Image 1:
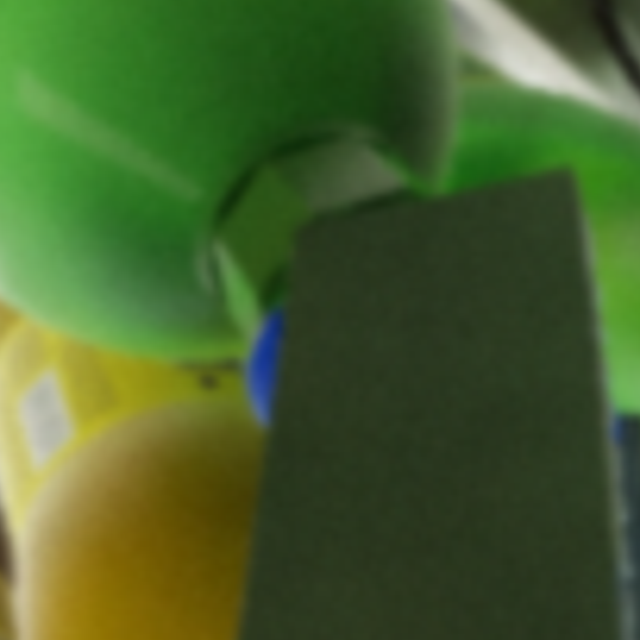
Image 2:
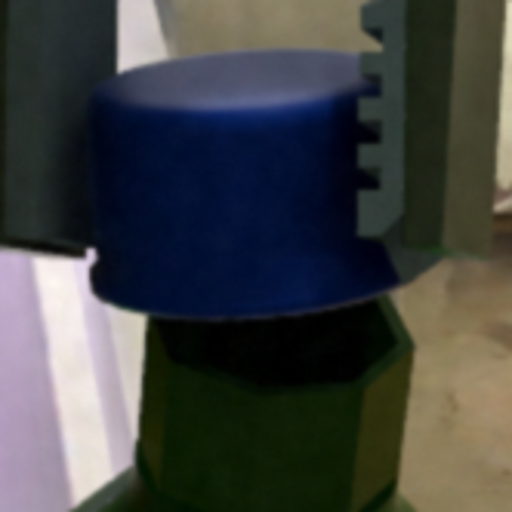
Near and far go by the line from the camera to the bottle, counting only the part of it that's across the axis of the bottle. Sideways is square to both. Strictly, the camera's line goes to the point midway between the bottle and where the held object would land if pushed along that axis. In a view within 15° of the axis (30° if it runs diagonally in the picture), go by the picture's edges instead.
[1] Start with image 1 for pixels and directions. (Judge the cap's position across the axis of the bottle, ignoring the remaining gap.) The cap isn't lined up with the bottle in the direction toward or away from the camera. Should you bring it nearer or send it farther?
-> Nearer
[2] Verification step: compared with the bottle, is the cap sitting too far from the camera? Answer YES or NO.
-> YES
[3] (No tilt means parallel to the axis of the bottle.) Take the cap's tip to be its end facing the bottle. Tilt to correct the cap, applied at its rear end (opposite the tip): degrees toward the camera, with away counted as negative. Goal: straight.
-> 10°
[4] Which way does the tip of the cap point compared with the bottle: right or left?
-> Right
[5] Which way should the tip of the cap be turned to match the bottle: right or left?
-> Left
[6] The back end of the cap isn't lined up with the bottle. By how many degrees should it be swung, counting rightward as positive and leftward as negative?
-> +14°
